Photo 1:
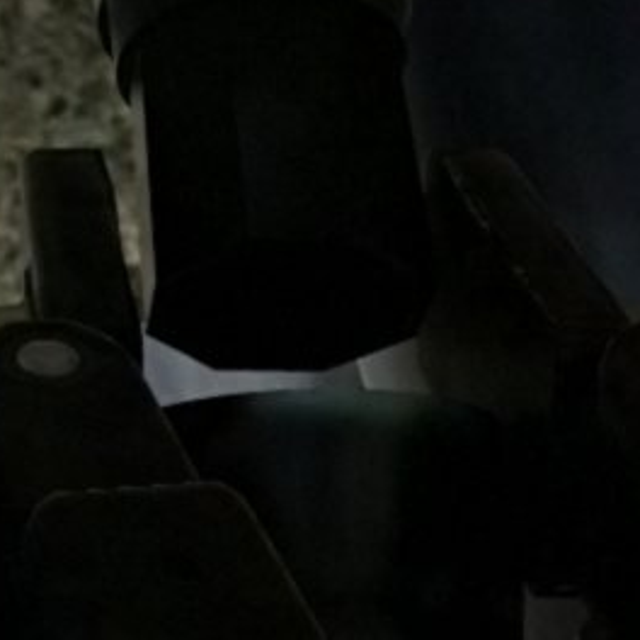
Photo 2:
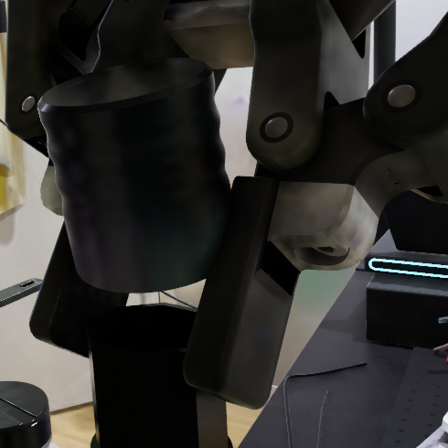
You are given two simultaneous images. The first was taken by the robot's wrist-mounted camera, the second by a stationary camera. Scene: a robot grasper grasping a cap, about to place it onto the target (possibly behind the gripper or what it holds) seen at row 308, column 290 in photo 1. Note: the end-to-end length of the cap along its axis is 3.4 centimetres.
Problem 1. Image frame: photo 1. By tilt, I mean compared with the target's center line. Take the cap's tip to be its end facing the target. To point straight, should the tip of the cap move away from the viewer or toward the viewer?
away
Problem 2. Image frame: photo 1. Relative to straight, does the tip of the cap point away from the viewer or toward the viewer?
toward
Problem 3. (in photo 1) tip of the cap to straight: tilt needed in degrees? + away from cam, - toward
+11°
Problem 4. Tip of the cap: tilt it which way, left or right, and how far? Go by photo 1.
2° to the left
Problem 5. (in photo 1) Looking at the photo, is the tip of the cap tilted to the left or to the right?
To the right.
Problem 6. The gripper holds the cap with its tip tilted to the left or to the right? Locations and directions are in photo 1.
The tip is tilted to the right.
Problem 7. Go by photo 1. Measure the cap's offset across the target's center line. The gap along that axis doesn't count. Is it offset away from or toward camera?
Toward
